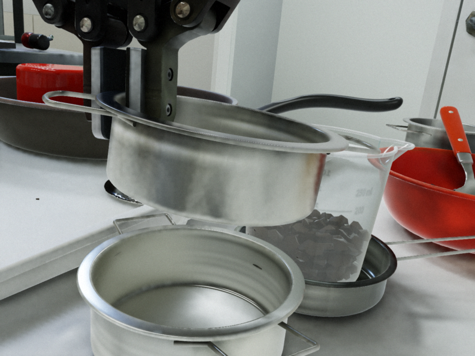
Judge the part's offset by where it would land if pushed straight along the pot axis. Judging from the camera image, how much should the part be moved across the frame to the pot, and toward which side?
4.8 mm toward the left

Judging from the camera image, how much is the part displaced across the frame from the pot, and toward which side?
4.8 mm toward the right

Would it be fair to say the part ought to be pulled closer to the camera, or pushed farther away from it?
pushed

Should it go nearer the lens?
No

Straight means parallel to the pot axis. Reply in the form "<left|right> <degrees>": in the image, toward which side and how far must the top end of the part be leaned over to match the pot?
left 5

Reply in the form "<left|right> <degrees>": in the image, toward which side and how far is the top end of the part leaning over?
right 5

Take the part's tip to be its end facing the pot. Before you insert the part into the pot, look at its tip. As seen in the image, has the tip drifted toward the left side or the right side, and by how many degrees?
The left side, 5 degrees
